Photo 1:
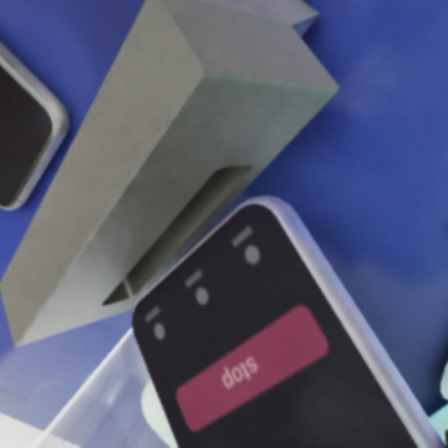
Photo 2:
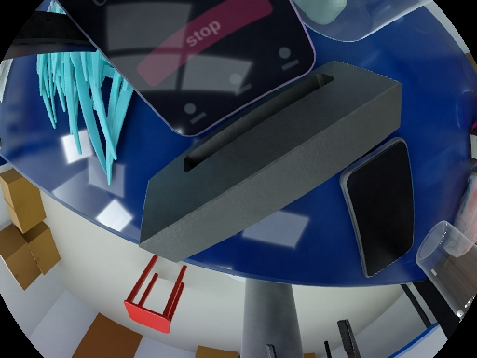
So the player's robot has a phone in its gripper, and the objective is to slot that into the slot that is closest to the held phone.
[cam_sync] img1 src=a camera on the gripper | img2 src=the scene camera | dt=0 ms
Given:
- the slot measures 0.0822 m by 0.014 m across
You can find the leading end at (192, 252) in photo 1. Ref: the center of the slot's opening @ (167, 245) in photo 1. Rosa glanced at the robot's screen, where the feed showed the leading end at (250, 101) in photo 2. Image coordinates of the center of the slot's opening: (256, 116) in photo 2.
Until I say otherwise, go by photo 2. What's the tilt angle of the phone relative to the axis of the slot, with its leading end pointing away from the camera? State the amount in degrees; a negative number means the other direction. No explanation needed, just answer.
-1
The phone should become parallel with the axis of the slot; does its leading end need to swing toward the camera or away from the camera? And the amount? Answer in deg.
1° away
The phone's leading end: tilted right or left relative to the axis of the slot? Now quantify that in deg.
1° right
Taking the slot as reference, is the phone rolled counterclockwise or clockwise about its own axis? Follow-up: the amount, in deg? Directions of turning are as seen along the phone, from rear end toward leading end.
8° clockwise
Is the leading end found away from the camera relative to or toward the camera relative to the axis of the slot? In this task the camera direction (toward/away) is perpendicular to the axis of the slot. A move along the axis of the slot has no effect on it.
away
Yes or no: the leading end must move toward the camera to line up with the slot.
yes
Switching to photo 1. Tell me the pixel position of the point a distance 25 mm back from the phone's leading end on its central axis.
(227, 323)
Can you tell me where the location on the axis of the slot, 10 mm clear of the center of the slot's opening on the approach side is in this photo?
(180, 273)
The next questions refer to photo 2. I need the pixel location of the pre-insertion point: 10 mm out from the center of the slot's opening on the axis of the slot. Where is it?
(246, 98)
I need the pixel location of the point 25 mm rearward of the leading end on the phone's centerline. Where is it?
(221, 58)
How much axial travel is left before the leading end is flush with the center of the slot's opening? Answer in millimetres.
3 mm
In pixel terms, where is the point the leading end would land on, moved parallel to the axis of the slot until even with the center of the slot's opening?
(253, 107)
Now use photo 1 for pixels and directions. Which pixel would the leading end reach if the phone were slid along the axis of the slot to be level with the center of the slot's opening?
(188, 243)
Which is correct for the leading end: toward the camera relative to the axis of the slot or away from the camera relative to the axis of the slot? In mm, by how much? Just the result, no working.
8 mm away
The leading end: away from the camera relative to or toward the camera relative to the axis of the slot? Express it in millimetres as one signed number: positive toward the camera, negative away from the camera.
-8
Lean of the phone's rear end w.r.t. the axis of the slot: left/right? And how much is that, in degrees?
1° right
